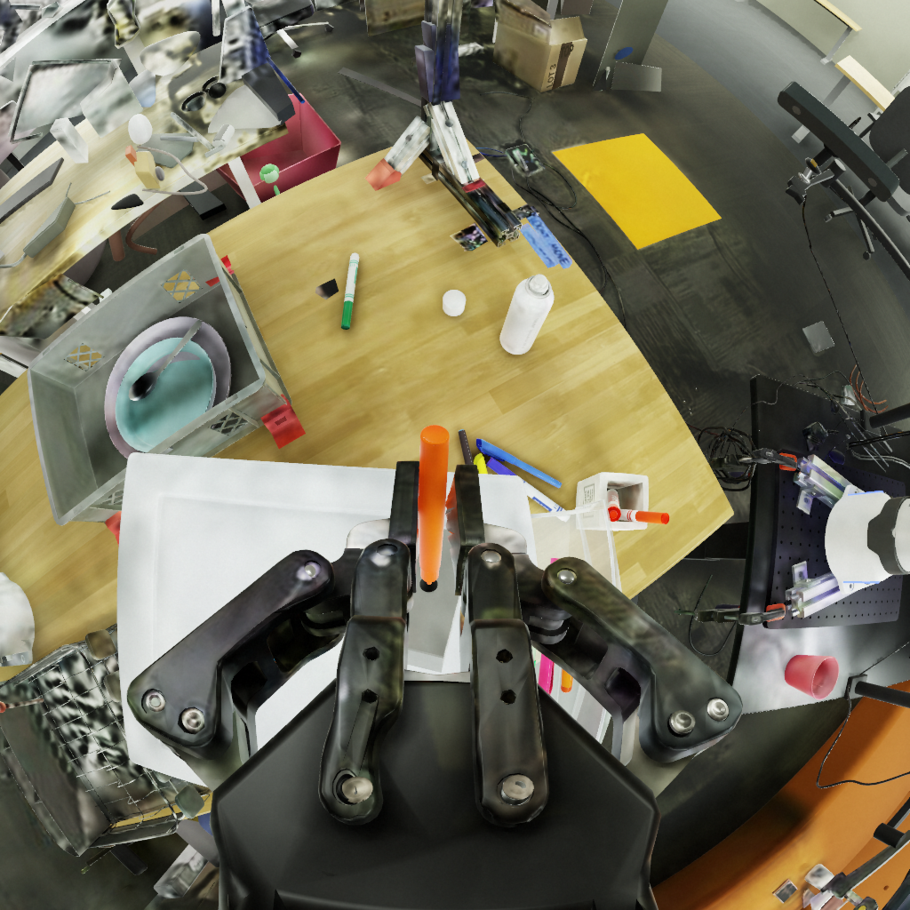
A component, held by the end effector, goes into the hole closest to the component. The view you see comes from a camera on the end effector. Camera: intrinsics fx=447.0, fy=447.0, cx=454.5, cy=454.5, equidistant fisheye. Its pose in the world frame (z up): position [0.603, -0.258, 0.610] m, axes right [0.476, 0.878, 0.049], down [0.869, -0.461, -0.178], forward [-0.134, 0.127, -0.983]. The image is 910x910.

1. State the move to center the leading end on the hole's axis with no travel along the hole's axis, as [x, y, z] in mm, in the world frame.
[-6.7, 3.7, -5.4]
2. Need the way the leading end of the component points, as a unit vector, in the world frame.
[0.45, -0.27, -0.85]
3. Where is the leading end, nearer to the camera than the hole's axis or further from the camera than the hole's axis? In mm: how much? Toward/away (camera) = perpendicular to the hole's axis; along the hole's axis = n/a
nearer, 9.4 mm
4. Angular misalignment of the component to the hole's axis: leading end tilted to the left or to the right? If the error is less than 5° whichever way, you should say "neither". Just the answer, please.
neither
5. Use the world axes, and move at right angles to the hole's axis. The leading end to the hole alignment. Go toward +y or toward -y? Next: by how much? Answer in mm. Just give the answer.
+y, 3.7 mm
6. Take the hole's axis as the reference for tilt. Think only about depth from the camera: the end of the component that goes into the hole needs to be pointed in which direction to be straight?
Toward the camera
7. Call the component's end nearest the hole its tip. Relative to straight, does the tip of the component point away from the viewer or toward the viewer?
away
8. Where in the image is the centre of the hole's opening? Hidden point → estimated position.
[428, 584]
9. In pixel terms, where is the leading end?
[429, 583]
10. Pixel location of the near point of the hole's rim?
[428, 592]
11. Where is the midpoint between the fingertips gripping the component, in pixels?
[432, 486]
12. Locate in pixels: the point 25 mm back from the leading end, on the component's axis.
[430, 558]
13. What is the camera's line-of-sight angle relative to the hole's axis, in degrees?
29°
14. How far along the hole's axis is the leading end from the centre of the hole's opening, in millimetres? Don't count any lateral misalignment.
17.8 mm
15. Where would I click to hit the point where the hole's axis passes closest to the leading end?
[429, 566]
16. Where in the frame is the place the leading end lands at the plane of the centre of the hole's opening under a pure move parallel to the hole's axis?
[428, 600]
